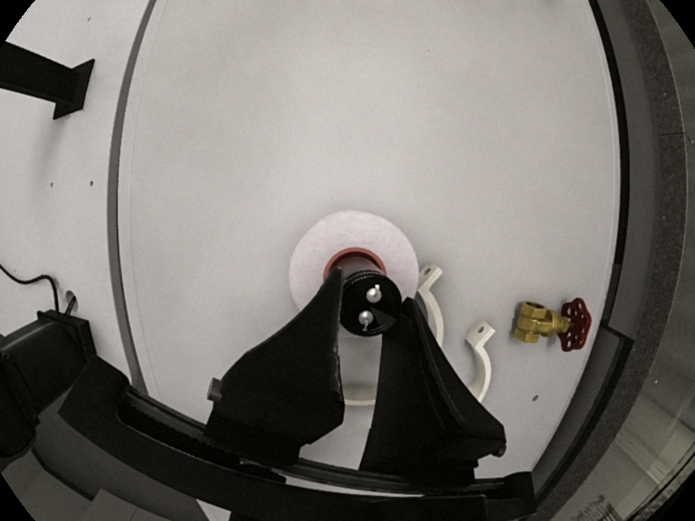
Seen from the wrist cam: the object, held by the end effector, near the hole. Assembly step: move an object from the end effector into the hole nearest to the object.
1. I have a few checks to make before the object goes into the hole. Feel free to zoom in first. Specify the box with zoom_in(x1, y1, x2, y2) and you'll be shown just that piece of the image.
zoom_in(300, 220, 410, 330)
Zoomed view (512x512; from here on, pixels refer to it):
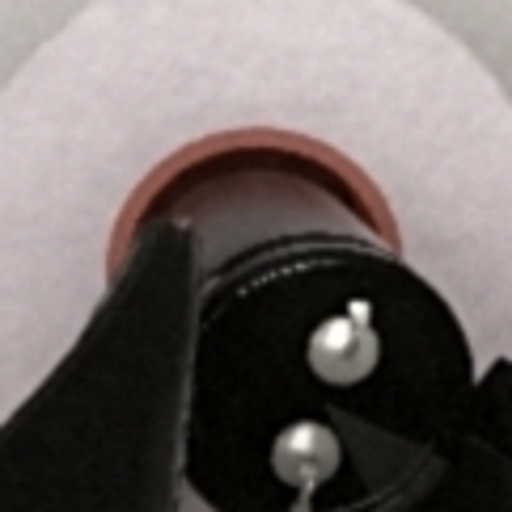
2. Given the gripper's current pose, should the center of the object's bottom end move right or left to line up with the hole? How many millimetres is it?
right, 0.5 mm
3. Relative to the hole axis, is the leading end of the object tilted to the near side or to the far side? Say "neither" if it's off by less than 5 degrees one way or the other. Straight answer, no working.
neither
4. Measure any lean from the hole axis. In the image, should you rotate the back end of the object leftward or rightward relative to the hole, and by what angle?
Leftward, 3.8°
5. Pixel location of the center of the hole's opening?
(256, 274)
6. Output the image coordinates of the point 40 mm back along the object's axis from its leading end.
(317, 390)
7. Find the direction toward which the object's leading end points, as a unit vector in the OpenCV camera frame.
[-0.12, -0.17, 0.98]
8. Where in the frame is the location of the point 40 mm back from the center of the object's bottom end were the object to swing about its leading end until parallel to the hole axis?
(289, 399)
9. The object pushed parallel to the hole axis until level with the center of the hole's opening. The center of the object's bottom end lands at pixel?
(252, 275)
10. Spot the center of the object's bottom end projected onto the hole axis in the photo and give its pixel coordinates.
(258, 282)
